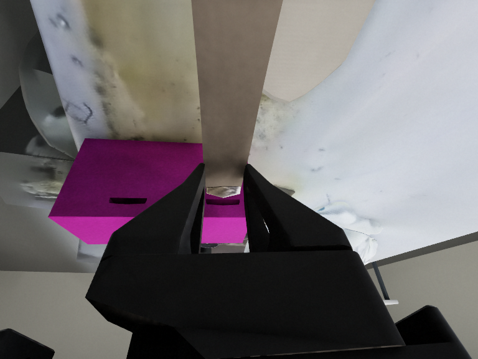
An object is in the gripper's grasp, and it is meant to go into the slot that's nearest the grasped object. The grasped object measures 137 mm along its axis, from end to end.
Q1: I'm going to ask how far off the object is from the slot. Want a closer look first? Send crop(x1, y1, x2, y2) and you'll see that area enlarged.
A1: crop(160, 100, 300, 240)
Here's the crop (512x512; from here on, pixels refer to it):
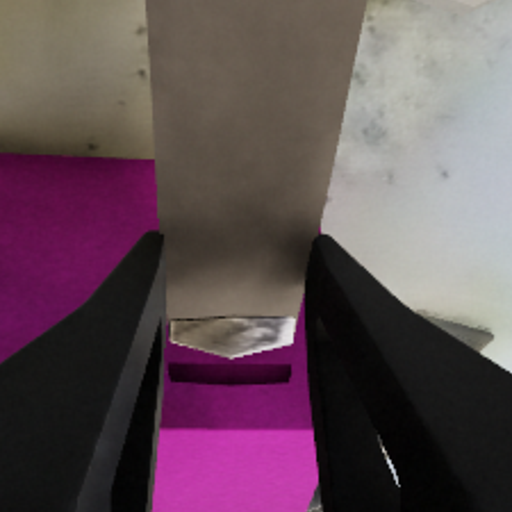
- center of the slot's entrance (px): (230, 374)
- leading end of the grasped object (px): (230, 354)
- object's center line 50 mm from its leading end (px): (241, 207)
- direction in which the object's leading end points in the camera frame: [-0.09, 0.51, 0.86]
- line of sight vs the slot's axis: 28°
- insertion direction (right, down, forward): [-0.11, 0.55, 0.83]
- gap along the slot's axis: 14.0 mm
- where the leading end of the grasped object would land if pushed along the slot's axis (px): (227, 385)
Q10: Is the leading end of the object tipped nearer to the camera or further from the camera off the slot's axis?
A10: further
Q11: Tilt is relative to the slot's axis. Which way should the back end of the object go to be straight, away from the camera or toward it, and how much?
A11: Away from the camera, 3 degrees.
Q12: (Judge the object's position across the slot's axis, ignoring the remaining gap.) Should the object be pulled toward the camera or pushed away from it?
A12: pushed
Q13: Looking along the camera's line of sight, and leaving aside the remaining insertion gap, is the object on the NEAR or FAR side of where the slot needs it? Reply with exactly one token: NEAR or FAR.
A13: NEAR
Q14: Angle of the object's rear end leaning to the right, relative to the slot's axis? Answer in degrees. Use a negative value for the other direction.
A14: -1
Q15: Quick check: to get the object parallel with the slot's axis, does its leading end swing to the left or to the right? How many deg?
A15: left, 1°
